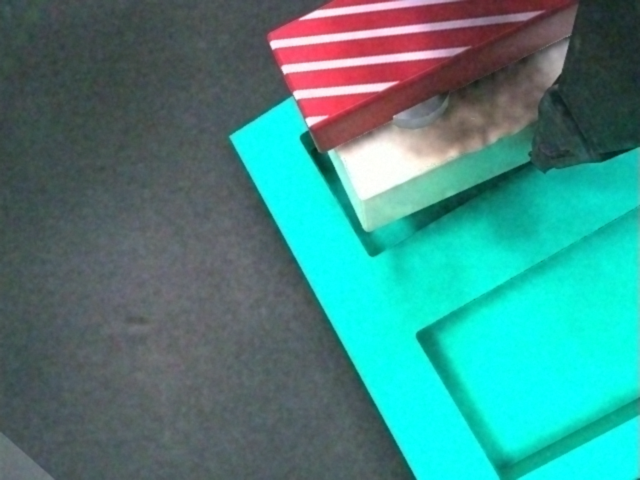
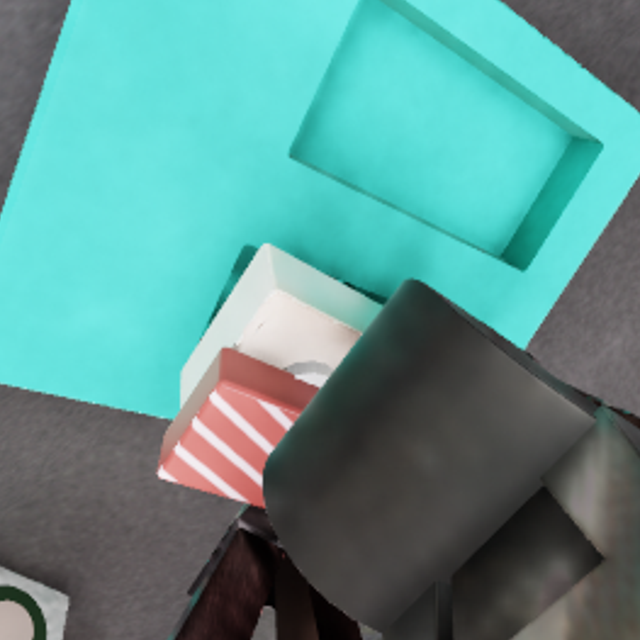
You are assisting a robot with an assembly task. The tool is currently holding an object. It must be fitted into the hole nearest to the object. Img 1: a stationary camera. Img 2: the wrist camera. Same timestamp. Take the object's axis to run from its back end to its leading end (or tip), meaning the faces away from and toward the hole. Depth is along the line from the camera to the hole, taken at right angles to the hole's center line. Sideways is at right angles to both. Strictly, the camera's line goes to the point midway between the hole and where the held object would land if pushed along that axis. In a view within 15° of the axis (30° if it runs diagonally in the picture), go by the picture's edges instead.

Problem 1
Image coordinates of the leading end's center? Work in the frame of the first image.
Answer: [480, 103]
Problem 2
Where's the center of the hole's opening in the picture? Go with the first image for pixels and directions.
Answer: [459, 118]
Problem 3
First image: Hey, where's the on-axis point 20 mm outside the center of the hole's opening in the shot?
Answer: [462, 83]
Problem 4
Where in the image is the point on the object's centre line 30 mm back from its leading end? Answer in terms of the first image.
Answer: [494, 13]
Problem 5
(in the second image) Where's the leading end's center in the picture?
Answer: [355, 369]
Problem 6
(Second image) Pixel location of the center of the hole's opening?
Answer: [345, 357]
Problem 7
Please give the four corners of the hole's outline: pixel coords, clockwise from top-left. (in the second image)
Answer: [244, 242], [484, 336], [418, 441], [179, 382]
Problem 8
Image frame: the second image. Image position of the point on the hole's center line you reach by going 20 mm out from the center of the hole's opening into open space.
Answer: [370, 403]
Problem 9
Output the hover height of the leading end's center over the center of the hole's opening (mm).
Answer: 12.0 mm
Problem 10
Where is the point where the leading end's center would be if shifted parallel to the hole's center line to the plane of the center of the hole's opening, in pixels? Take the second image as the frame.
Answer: [341, 343]
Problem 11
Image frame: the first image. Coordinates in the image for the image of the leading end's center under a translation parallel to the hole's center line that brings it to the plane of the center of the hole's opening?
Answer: [476, 123]
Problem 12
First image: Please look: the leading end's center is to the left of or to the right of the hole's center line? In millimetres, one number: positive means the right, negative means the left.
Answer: 4.3
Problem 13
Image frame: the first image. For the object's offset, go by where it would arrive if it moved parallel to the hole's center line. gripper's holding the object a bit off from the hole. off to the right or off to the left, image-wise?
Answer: to the right
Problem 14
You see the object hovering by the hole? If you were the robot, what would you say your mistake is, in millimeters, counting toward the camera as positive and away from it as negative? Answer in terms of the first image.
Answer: +0.7 mm
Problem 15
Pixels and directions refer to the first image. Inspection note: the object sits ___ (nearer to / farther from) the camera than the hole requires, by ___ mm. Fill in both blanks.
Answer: Nearer to, 0.7 mm
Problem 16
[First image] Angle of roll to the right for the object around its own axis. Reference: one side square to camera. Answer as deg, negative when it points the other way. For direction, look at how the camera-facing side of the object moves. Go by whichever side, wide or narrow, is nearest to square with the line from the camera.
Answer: 34
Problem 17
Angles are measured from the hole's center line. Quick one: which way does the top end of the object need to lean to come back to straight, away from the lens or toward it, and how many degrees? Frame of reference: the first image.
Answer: Toward the lens, 7°
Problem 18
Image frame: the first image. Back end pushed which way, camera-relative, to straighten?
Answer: Toward the camera.
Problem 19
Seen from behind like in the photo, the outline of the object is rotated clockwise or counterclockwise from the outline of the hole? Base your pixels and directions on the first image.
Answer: clockwise
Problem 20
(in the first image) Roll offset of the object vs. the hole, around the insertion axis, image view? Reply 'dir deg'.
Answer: cw 6
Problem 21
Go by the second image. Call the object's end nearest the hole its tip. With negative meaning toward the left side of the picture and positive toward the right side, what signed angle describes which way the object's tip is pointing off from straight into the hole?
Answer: +7°
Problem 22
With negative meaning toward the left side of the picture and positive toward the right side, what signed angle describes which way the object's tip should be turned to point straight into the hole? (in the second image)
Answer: -7°
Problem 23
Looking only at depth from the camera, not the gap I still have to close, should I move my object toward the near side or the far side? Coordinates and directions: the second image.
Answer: Toward the far side.
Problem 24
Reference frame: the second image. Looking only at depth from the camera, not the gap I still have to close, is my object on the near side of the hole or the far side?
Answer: It's on the near side.
